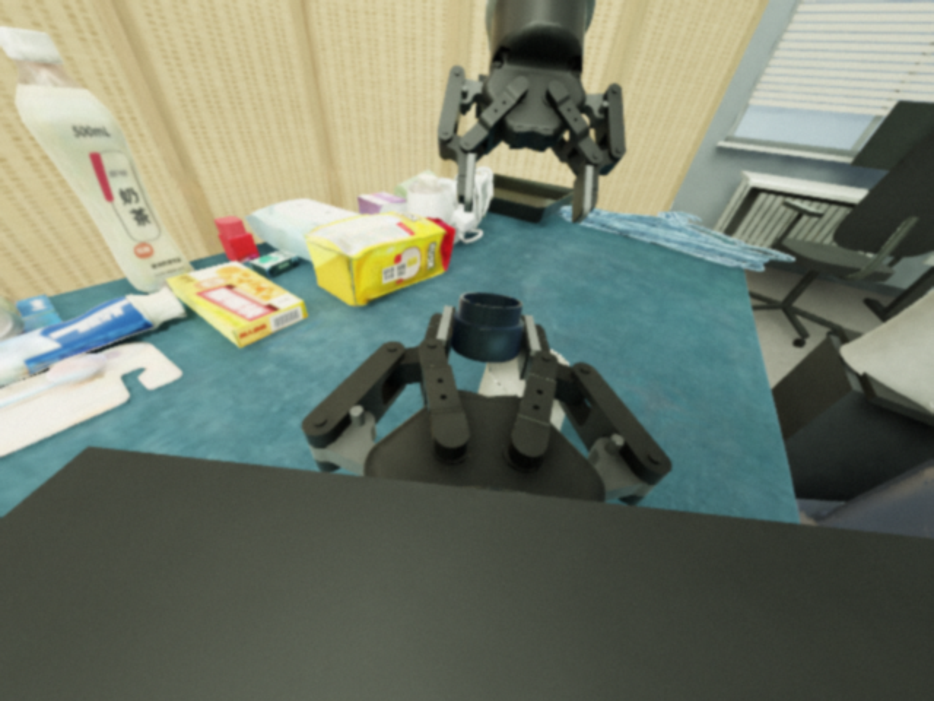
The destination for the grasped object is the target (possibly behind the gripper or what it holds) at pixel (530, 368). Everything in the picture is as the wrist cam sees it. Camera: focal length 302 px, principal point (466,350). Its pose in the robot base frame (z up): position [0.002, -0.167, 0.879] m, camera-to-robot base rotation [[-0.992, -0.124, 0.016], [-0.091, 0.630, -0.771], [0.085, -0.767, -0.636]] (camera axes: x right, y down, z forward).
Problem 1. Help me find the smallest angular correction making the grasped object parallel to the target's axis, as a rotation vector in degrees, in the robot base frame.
[-17, 0, 0]

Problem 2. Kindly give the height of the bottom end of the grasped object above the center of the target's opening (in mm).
8.8 mm

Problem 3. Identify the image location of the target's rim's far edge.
(533,343)

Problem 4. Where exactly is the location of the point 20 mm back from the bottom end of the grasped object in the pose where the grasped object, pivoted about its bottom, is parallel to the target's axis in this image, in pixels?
(488,322)

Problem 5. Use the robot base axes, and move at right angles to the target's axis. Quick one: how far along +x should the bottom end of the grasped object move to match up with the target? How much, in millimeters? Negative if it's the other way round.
-30.1

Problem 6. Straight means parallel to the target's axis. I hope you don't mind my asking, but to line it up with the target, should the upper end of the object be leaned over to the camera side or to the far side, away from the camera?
Camera side

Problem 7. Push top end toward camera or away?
toward

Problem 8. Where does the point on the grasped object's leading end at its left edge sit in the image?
(451,343)

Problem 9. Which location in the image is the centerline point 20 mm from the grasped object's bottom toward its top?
(488,318)

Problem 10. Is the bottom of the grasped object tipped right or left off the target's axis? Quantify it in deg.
right, 3°

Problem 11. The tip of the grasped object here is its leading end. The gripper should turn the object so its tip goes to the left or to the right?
So the tip goes to the left.

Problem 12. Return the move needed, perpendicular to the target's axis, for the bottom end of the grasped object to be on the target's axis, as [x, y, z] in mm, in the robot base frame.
[-30.1, 1.7, 0.0]

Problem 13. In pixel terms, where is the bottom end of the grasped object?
(484,349)

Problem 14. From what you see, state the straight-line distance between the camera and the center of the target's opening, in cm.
19.2 cm

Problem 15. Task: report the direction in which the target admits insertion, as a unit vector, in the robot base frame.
[0.00, 0.00, -1.00]

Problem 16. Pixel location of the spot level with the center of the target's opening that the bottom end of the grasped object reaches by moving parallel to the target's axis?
(482,360)

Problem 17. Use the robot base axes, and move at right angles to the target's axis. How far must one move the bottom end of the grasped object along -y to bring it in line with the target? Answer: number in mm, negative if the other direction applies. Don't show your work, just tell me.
-1.7
